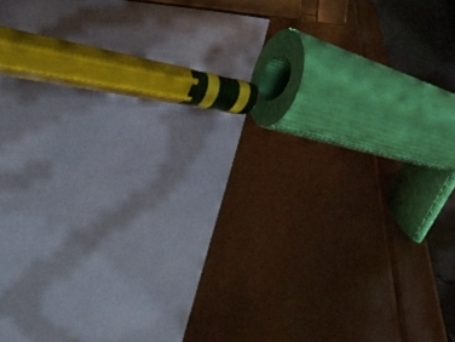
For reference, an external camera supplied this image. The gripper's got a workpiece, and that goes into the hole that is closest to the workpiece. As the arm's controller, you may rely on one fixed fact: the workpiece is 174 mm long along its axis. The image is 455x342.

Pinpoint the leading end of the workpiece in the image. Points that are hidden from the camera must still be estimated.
x=251, y=98
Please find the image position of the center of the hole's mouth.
x=274, y=78
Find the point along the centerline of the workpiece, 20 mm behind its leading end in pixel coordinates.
x=153, y=79
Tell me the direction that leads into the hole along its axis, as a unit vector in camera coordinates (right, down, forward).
[0.85, 0.14, 0.51]
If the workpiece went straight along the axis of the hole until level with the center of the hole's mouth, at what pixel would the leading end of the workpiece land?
x=260, y=101
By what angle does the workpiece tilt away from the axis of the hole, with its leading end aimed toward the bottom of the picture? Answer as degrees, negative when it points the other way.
-4
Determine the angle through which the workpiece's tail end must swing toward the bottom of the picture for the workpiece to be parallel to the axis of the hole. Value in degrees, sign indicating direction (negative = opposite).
-4
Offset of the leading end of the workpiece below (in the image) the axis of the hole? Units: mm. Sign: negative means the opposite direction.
4.8
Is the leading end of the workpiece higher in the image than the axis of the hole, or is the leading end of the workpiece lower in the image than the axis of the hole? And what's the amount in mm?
4.8 mm lower
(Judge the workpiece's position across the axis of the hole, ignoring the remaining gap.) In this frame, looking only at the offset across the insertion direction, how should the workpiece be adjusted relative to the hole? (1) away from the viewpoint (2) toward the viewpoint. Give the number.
2
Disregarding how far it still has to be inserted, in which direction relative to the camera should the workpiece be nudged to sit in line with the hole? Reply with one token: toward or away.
toward
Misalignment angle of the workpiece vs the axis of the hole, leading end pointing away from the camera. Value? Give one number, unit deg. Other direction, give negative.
7
